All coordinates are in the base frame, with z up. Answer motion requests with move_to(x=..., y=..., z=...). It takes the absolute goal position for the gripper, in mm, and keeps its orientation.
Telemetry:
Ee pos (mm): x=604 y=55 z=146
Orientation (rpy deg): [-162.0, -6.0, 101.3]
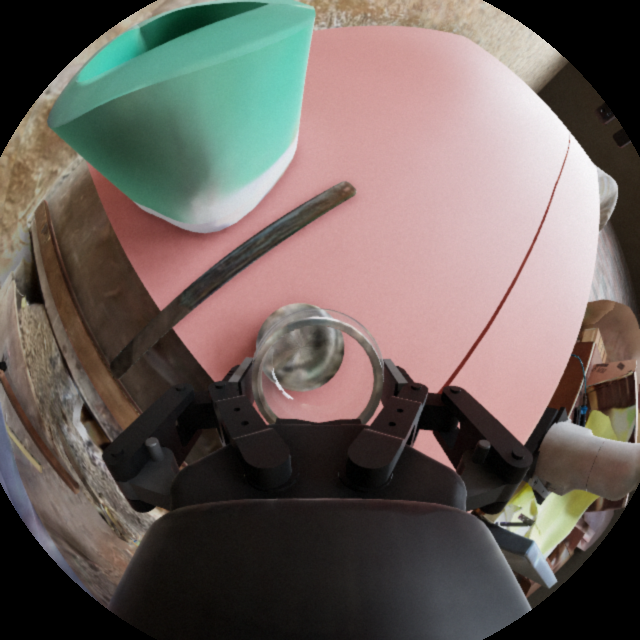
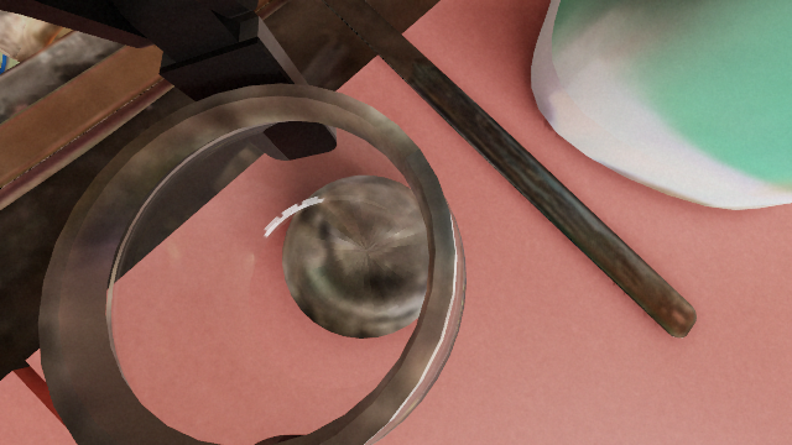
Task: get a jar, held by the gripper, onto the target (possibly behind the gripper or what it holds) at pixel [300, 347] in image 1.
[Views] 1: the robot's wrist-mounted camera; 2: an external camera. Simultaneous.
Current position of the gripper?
x=604 y=55 z=146
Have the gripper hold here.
move_to(x=604, y=55, z=146)
